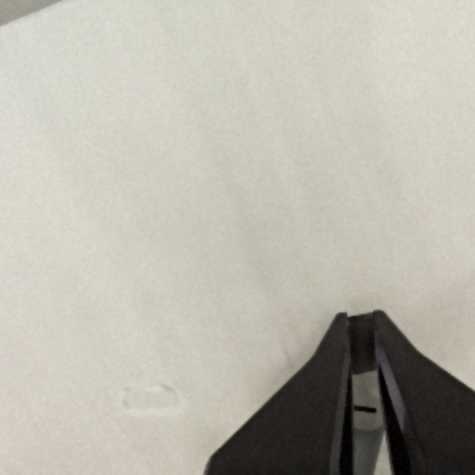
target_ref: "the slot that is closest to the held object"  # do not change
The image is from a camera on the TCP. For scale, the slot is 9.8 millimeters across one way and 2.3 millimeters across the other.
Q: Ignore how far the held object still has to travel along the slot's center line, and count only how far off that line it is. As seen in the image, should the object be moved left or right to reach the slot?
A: Right
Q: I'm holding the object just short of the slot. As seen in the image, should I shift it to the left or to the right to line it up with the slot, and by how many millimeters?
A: To the right, 1.6 mm
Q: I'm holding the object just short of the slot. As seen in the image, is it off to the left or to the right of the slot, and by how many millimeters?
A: To the left, 1.6 mm
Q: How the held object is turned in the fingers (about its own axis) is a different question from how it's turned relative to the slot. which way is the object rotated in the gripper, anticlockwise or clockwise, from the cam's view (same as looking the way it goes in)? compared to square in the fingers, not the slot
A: anticlockwise
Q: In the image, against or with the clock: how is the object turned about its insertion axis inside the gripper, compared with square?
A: against the clock
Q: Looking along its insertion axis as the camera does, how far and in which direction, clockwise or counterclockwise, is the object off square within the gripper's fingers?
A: It's 9.4° counterclockwise off square in the fingers.
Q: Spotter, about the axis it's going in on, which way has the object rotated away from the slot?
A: Counterclockwise
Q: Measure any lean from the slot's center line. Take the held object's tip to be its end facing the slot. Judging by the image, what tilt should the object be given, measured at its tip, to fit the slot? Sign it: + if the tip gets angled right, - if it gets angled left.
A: -14.0°
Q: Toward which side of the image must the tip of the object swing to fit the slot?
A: Left
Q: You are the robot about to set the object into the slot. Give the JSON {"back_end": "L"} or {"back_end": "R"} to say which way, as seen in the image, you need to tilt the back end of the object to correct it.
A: {"back_end": "R"}
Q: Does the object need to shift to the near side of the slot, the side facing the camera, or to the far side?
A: far
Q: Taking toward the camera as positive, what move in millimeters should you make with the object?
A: -2.8 mm
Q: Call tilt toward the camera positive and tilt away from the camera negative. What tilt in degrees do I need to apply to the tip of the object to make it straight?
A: +5.1°
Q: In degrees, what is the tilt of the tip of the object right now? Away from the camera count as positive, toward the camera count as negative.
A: +5.1°
